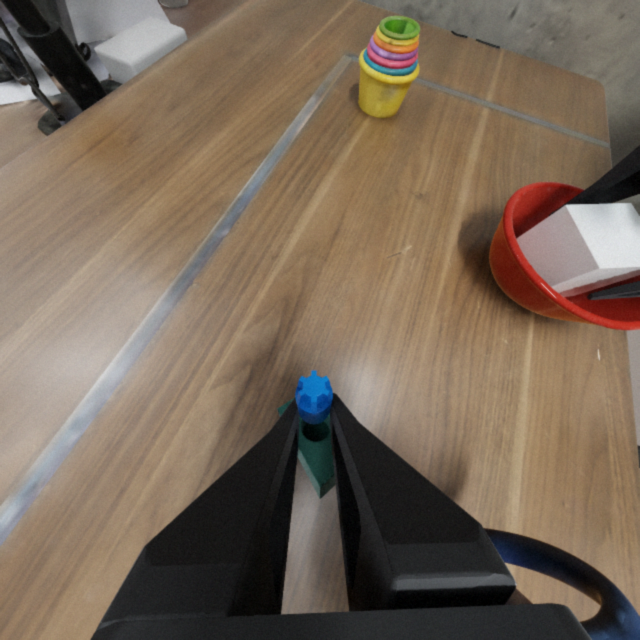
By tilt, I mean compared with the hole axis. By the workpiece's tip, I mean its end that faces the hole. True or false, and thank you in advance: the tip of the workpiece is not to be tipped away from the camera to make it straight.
True
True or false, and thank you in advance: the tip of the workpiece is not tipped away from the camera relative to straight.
False
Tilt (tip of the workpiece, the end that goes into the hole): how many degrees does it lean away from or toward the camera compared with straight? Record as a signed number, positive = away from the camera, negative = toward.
7°
